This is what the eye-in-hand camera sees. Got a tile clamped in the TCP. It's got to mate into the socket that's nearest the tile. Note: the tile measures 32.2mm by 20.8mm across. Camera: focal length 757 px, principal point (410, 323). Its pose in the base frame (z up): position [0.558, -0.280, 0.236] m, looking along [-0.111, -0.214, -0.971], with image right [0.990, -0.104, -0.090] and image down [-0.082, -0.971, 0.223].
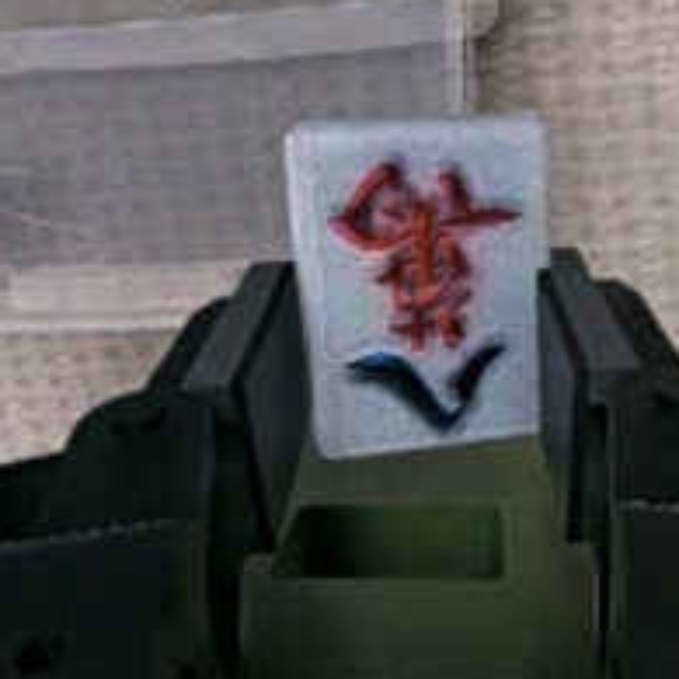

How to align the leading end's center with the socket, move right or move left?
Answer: Left
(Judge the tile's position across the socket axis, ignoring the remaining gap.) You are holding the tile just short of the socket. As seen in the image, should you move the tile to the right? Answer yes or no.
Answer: No
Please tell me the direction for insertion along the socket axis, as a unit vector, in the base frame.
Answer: [-0.06, -1.00, 0.00]
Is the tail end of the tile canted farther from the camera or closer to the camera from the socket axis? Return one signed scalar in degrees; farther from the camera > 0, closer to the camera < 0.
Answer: 1.1
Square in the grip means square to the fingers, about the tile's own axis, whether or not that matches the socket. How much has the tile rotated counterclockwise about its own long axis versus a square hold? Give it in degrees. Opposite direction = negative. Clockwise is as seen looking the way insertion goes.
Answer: 14.0
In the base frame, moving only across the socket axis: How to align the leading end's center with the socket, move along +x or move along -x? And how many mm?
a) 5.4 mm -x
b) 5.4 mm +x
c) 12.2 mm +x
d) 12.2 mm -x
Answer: a
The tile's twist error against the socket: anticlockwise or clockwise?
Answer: The twist error is anticlockwise.
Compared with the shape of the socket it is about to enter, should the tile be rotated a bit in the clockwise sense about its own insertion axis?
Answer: Yes
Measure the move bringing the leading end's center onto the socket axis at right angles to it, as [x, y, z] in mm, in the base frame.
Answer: [-5.4, 0.3, 0.7]
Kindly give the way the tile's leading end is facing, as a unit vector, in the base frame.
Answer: [-0.05, -1.00, 0.02]
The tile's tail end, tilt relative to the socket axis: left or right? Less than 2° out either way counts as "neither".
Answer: neither
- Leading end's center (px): (424, 424)
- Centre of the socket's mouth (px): (392, 539)
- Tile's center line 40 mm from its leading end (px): (409, 140)
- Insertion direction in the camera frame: [0.04, 0.97, 0.22]
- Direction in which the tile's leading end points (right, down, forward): [0.05, 0.98, 0.20]
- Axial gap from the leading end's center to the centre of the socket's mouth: 17.8 mm
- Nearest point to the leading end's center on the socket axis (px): (386, 426)
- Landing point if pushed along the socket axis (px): (428, 537)
